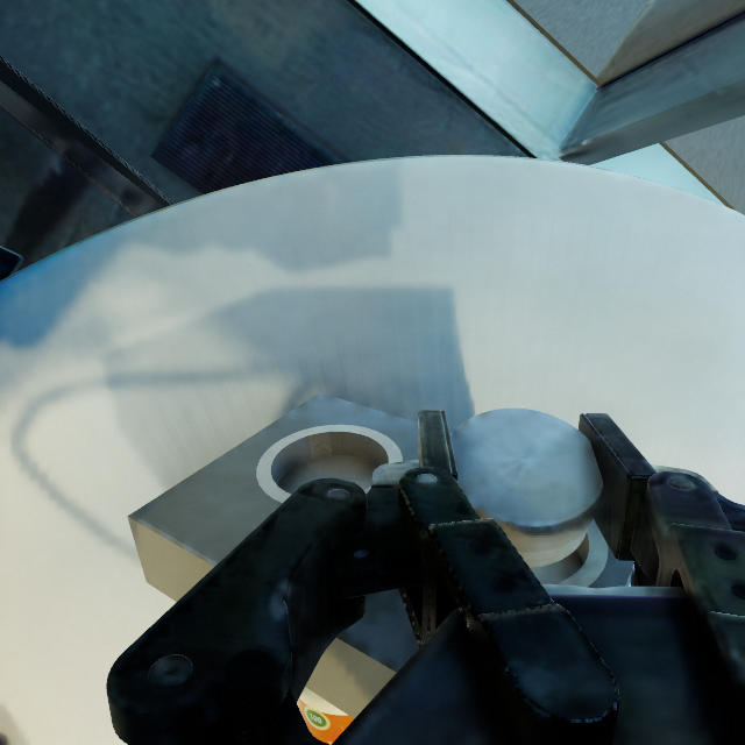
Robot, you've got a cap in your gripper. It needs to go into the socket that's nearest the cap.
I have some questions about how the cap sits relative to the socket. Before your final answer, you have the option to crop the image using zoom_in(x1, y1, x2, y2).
zoom_in(390, 420, 650, 680)
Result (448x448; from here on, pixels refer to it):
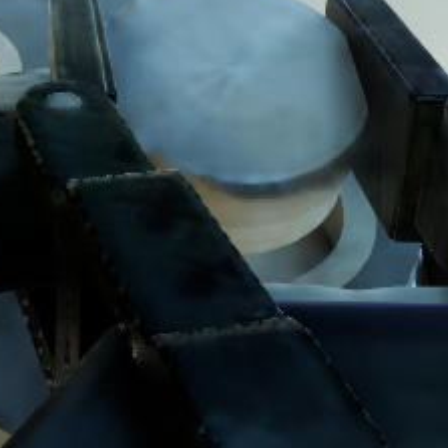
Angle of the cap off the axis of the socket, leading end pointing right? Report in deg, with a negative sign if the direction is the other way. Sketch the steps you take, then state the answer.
Leading end at [216, 146]
10 mm back along its center line: [222, 104]
If it were straight, that would be at [219, 93]
The difference has a component of 4.0 px right
At about 6.86 px/mm, that's 4.0 / 6.86 = 0.6 mm
Its rear end leans asin(0.6 / 10) = 3° that way, so its leading end points left
=> -3
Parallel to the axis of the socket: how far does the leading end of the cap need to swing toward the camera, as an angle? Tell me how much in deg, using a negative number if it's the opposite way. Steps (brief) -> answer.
Leading end at [216, 146]
10 mm back along its center line: [222, 104]
If it were straight, that would be at [219, 93]
The difference has a component of 9.0 px toward the camera
At about 3.94 px/mm, that's 9.0 / 3.94 = 2.3 mm
Its rear end leans asin(2.3 / 10) = 13° that way, so its leading end points away from the camera
=> 13
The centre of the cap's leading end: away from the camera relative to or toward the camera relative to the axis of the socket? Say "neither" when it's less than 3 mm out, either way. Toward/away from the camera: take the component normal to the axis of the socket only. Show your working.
Leading end at [216, 146], socket at [214, 195]
Gap along the axis ≈ 14.4 mm
Pushed straight in, it lands at [211, 217]
Its miss has a component of 22.2 px toward the camera
Scale that way ≈ 4.16 px/mm
Offset = 22.2 / 4.16 = 5.3 mm
=> toward
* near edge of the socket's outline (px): [208, 287]
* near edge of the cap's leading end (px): [207, 252]
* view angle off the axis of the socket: 49 deg
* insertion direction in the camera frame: [0.05, 0.89, 0.44]
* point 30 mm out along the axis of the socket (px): [224, 43]
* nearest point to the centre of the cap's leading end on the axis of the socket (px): [218, 125]
